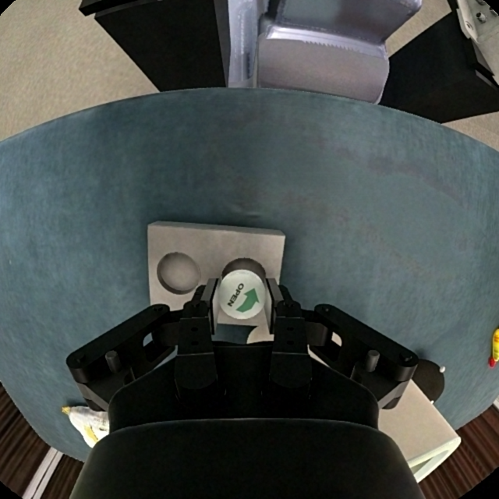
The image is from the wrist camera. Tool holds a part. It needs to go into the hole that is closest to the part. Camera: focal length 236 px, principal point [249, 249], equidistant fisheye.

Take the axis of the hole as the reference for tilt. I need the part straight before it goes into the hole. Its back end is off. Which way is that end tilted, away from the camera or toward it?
Toward the camera.

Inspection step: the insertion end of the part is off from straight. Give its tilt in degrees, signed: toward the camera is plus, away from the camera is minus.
-13°

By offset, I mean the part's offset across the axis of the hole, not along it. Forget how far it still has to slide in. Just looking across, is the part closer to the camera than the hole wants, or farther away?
farther away

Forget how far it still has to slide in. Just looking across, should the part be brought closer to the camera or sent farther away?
closer

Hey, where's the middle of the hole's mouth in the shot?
[243, 279]

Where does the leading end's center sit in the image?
[241, 292]

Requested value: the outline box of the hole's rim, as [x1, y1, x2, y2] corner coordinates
[221, 257, 266, 300]

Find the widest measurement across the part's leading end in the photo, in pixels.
45 px

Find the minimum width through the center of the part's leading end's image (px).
44 px

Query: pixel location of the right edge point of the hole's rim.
[266, 279]

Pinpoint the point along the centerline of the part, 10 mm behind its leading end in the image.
[241, 295]

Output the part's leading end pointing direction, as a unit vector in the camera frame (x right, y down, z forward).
[-0.04, -0.03, 1.00]

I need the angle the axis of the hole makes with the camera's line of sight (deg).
21°

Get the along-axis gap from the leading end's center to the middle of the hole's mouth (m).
0.0171 m

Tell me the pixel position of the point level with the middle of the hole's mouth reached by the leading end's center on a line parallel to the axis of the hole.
[241, 282]
